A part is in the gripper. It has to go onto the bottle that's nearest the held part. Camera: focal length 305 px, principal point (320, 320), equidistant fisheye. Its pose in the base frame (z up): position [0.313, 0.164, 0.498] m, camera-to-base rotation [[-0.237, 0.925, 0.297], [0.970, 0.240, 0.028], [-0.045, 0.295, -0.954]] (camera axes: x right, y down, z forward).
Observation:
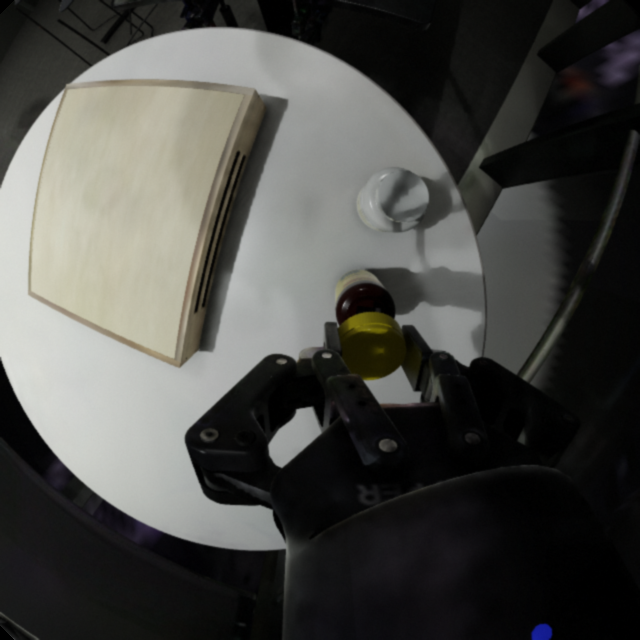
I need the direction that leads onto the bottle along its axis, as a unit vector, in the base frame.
[0.00, 0.00, -1.00]
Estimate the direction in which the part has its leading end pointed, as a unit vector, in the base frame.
[-0.31, -0.13, -0.94]
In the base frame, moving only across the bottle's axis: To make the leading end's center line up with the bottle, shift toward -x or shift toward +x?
+x
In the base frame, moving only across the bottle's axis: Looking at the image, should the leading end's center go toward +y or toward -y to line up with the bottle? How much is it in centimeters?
+y, 0.85 cm
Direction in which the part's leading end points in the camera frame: [-0.01, -0.60, 0.80]
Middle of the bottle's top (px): (368, 320)
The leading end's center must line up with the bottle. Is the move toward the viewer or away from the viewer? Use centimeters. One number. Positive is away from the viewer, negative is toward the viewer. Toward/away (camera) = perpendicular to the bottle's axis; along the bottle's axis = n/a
0.89
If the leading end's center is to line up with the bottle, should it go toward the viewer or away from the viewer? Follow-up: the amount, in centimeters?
Away, 0.89 cm
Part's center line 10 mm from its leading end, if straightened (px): (370, 346)
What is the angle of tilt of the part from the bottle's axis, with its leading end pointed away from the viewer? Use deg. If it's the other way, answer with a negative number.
-19
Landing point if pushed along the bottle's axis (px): (359, 311)
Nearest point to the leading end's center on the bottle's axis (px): (379, 351)
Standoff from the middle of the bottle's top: 6.08 cm
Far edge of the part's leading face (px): (376, 362)
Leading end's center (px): (368, 339)
